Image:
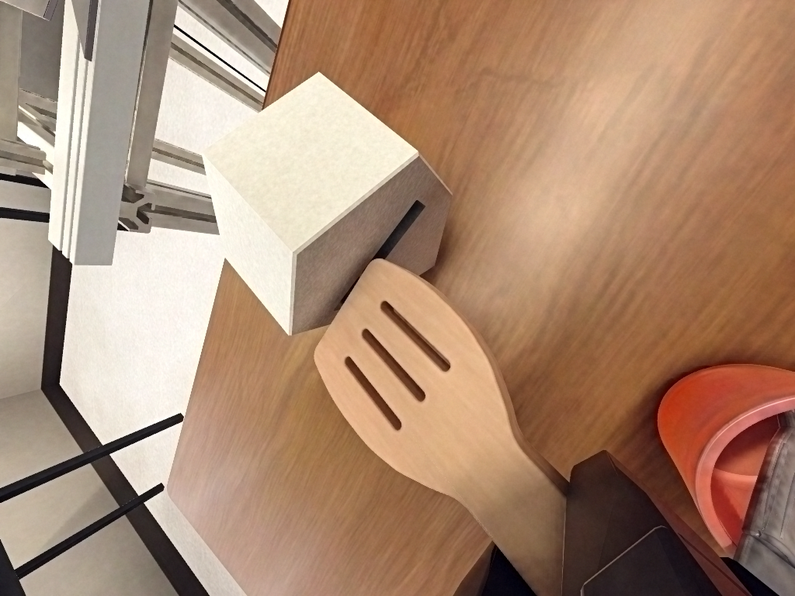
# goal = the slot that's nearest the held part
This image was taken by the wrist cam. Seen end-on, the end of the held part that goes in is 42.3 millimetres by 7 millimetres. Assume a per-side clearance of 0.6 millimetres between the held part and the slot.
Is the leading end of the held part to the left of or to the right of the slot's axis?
left
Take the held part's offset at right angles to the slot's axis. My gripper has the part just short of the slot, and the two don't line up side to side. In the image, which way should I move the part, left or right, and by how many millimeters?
Right, 16 mm
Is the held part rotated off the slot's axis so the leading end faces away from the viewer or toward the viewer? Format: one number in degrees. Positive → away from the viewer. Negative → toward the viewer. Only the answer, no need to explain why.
16
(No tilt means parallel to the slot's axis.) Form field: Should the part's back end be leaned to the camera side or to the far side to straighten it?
The back end should be leaned 16° to the far side.
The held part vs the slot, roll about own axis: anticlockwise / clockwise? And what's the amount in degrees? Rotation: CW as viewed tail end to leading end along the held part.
4° clockwise
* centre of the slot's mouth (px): (377, 261)
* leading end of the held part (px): (348, 307)
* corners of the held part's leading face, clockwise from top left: (373, 255), (387, 261), (327, 351), (310, 352)
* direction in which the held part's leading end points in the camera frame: [-0.64, -0.59, 0.50]
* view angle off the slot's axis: 68°
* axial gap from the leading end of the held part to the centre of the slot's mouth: 5 mm
